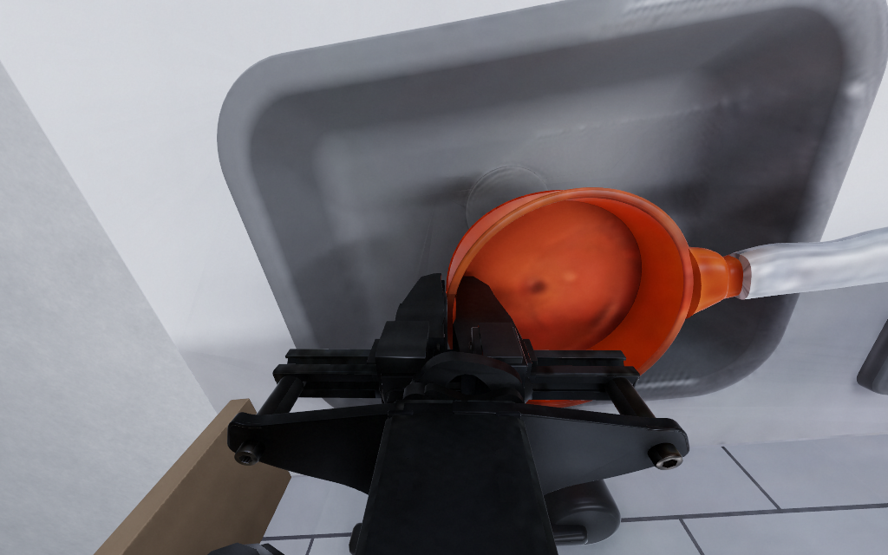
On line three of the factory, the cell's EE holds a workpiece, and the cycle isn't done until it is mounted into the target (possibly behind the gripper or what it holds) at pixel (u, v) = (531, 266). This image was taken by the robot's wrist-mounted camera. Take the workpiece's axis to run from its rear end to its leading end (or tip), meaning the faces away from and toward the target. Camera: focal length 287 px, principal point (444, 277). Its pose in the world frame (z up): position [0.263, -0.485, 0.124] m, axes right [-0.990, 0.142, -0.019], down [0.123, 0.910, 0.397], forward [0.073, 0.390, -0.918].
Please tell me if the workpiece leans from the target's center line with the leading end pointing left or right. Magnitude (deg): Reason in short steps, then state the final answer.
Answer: Leading end at (544, 288)
30 mm back along its center line: (570, 325)
If it were straight, that would be at (569, 325)
The difference has a component of 0.4 px right
At about 2.84 px/mm, that's 0.4 / 2.84 = 0.1 mm
Its rear end leans asin(0.1 / 30) = 0° that way
=> 0°
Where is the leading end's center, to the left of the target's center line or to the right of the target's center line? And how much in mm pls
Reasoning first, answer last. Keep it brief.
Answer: Leading end at (544, 288), target at (531, 266)
Gap along the axis ≈ 0.7 mm
Pushed straight in, it lands at (543, 287)
Its miss has a component of 15.0 px right
Scale that way ≈ 2.26 px/mm
Offset = 15.0 / 2.26 = 6.6 mm
=> 6.6 mm right
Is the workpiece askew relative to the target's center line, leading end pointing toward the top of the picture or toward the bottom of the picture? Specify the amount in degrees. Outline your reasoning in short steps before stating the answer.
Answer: Leading end at (544, 288)
30 mm back along its center line: (570, 325)
If it were straight, that would be at (569, 325)
The difference has a component of 0.0 px toward the bottom of the picture
At about 2.45 px/mm, that's 0.0 / 2.45 = 0.0 mm
Its rear end leans asin(0.0 / 30) = 0° that way
=> 0°
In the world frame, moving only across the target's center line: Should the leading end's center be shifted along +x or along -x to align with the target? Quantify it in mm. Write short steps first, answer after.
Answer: Move right ≈ -6.7 mm, along [-0.99, 0.14, 0.00]
Move toward the bottom of the picture ≈ -10.4 mm, along [0.14, 0.99, 0.00]
x: -6.7 × -0.99 + -10.4 × 0.14 = 5.2 mm
=> 5.2 mm +x
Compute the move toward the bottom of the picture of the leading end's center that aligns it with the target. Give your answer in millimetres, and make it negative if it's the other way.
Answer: -10.4
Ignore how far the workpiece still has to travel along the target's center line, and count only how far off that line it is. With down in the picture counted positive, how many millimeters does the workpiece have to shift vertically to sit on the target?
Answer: -10.4 mm
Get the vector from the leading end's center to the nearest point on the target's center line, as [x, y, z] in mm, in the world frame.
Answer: [5.1, -11.2, 0.0]
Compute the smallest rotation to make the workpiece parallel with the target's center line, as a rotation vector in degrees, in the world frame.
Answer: [0, 0, 0]
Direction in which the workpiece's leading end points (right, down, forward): [0.01, -0.40, 0.92]
